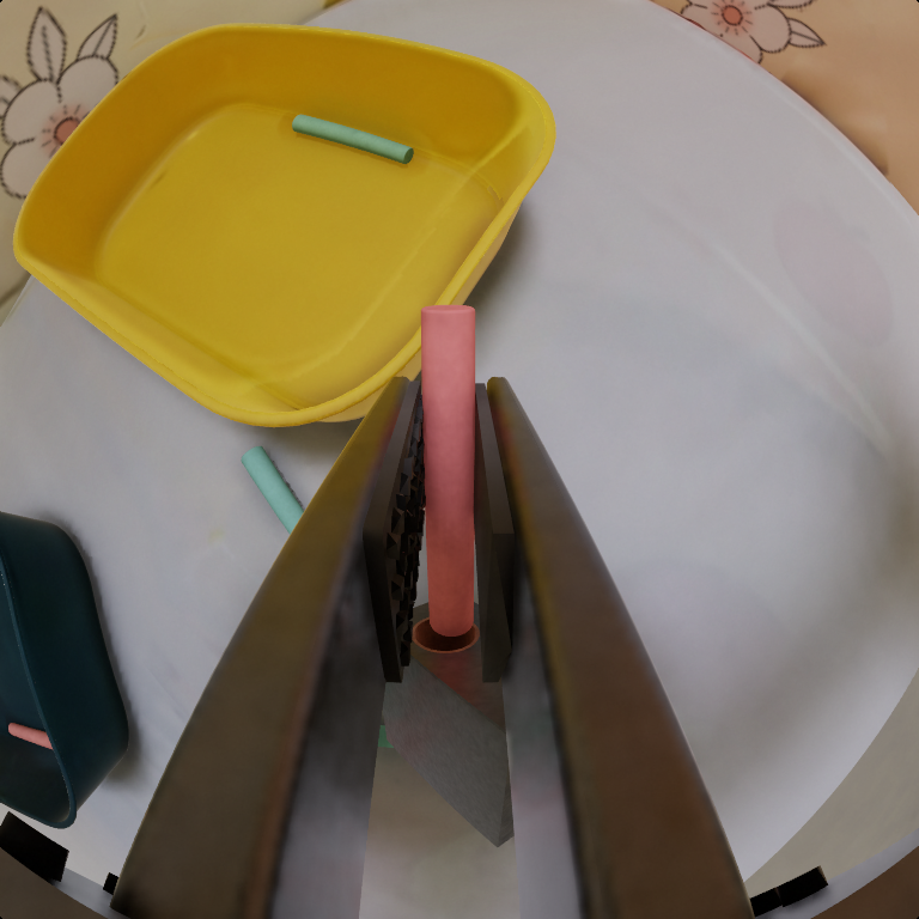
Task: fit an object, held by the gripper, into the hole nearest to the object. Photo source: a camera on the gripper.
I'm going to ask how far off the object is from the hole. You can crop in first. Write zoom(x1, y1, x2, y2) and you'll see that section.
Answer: zoom(320, 450, 540, 670)
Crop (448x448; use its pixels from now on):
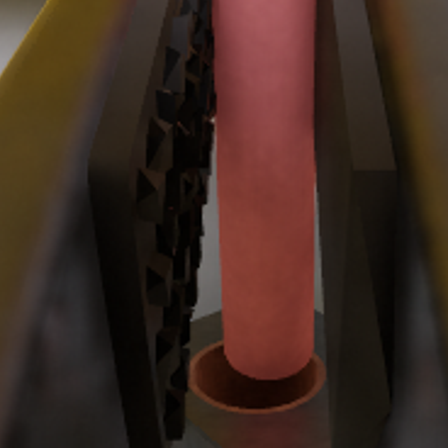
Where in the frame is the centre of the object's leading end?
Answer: (268, 349)
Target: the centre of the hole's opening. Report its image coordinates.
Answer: (256, 372)
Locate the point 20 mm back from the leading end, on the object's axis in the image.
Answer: (266, 222)
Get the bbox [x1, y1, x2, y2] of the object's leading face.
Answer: [224, 318, 313, 382]
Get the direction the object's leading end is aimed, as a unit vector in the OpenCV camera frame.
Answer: [0.00, 0.90, 0.44]
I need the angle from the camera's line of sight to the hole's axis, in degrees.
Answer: 55
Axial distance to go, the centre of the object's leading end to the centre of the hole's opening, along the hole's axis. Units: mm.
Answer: 2.9 mm
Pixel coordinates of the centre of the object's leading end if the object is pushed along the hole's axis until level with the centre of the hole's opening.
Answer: (268, 368)
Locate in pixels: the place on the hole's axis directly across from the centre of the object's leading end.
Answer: (255, 352)
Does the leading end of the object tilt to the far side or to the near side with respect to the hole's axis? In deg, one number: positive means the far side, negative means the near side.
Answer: 14
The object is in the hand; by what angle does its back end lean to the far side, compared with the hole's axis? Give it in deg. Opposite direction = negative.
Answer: -14
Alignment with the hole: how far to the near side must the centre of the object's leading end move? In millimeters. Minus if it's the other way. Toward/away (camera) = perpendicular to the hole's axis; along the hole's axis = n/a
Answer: 0.8
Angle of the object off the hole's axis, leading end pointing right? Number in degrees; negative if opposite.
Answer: 0
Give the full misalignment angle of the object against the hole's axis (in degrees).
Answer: 14
